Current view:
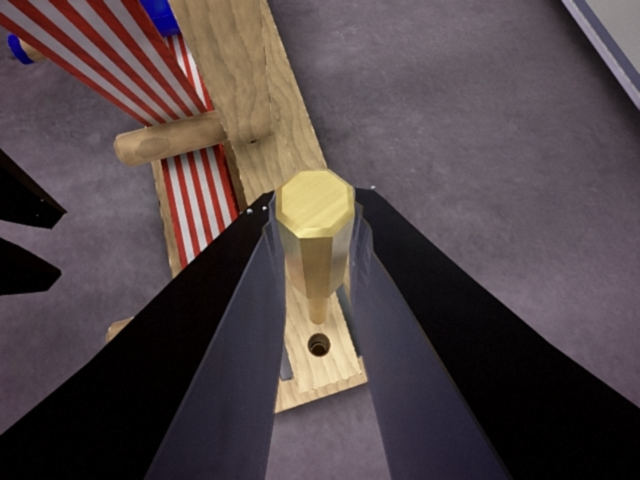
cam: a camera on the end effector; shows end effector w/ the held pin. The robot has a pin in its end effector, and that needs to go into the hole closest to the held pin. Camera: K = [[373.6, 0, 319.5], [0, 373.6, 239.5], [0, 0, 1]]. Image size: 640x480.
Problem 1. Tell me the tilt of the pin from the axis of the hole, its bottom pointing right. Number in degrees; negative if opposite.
0
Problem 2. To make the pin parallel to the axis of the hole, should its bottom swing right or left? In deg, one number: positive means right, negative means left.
0
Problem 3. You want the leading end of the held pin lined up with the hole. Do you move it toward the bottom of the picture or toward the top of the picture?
Down
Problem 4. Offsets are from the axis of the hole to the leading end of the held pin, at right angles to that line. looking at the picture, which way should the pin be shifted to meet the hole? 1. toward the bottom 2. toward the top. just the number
1
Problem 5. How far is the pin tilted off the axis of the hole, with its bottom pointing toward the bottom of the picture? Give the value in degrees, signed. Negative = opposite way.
4
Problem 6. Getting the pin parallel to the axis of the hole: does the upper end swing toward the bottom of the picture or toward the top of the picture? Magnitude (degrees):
4° down
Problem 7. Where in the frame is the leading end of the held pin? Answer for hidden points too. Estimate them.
(318, 316)
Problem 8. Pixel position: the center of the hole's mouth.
(319, 344)
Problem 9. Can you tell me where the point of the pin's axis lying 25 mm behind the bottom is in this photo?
(317, 295)
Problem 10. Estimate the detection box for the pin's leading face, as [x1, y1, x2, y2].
[308, 307, 327, 325]
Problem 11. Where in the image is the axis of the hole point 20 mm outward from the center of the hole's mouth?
(319, 339)
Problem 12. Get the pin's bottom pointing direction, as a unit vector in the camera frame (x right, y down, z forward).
[0.00, 0.41, 0.91]
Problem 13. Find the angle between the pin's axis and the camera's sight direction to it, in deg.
13
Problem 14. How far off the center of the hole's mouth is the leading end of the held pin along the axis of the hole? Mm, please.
Unclear when looking along the axis: roughly 0 to 12 mm. A look from the side would settle it.
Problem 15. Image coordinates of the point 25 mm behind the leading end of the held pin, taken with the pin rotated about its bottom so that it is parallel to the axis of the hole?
(318, 302)
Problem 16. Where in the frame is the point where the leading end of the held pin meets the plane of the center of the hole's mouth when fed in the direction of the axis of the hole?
(318, 319)
